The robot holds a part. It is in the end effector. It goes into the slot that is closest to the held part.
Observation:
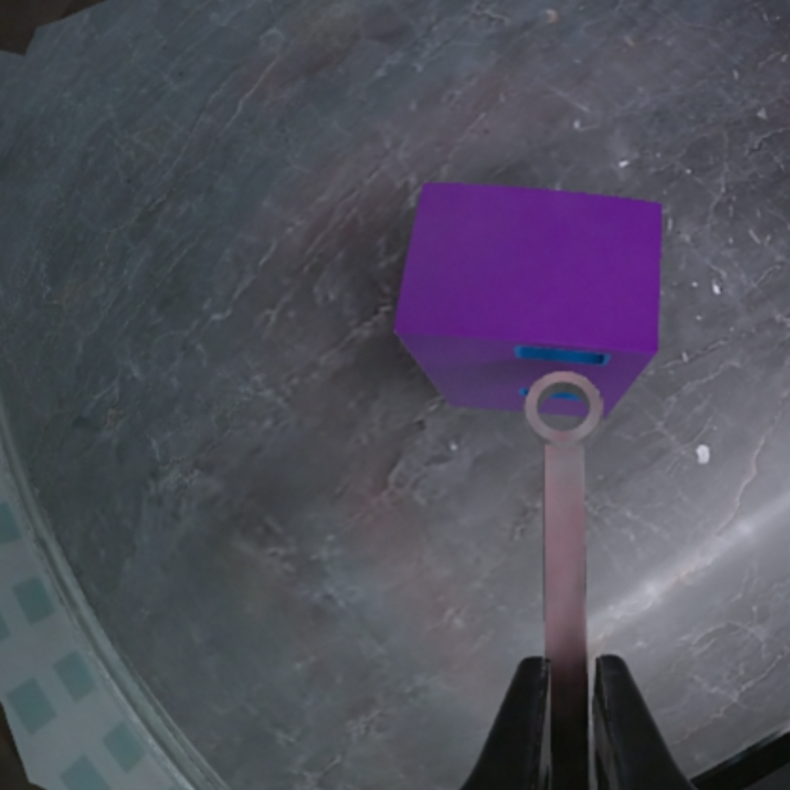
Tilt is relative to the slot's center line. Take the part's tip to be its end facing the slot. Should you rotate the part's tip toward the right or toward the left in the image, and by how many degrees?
Toward the right, 5°

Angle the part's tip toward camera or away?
toward

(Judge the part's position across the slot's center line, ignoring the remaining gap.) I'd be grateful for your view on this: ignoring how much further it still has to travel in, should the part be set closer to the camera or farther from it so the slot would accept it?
farther

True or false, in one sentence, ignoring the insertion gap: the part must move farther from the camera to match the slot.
True, it must move farther from the camera.

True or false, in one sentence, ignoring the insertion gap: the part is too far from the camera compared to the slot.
False, it is not too far from the camera.
